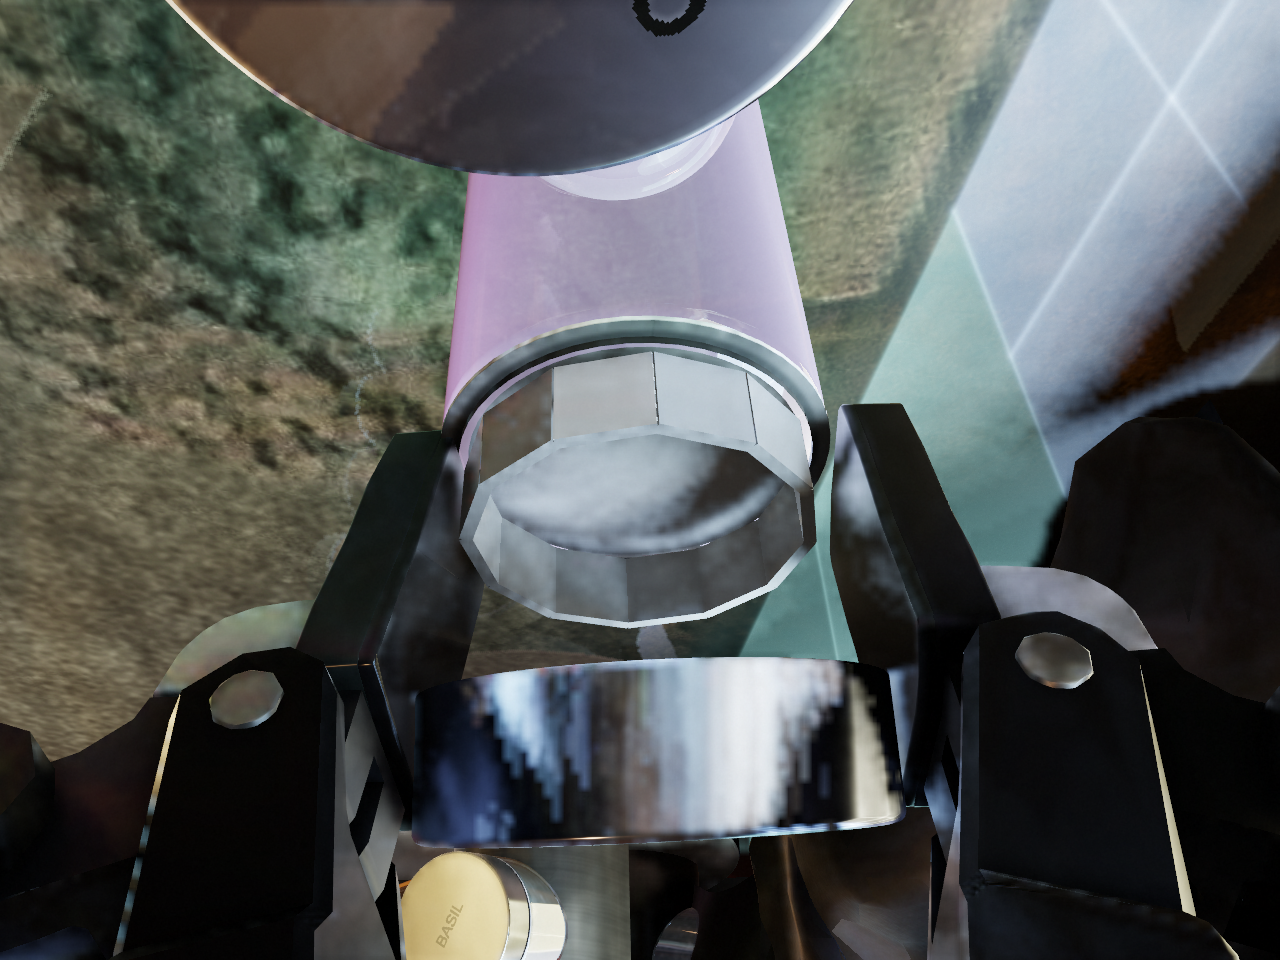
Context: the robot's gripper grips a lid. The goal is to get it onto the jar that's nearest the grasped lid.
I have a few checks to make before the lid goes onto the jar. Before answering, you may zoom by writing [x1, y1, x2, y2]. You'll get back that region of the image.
[420, 270, 1110, 960]
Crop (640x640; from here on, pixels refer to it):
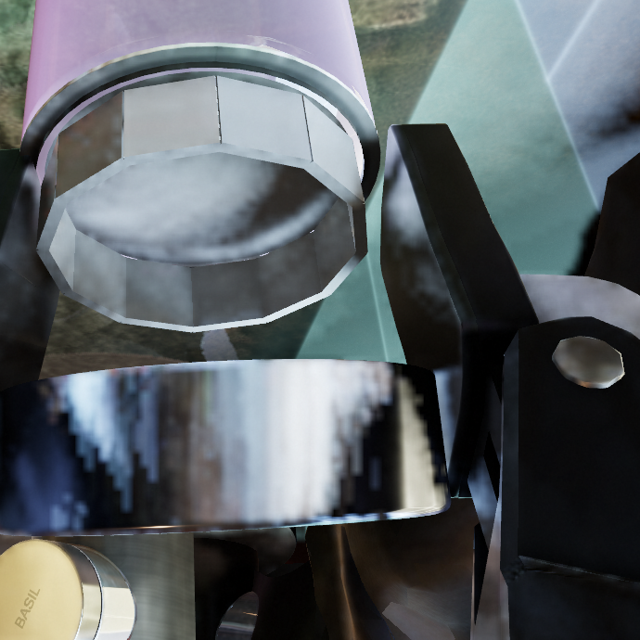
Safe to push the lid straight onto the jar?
No. Tilt the lid's tail end 19° towards the camera, pivoting on its leading end. Then slide it straight on.
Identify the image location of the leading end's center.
(215, 389)
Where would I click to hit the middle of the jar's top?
(204, 251)
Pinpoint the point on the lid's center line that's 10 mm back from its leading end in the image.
(220, 493)
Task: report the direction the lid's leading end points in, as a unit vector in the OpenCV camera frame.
[-0.05, -0.95, 0.31]
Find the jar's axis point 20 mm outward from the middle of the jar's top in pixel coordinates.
(213, 418)
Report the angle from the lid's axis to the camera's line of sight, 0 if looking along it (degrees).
84°
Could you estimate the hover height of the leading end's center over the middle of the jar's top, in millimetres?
17.1 mm
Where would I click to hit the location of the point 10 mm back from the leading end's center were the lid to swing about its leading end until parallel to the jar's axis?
(220, 487)
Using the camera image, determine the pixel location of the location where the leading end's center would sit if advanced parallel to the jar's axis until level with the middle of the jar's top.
(207, 249)
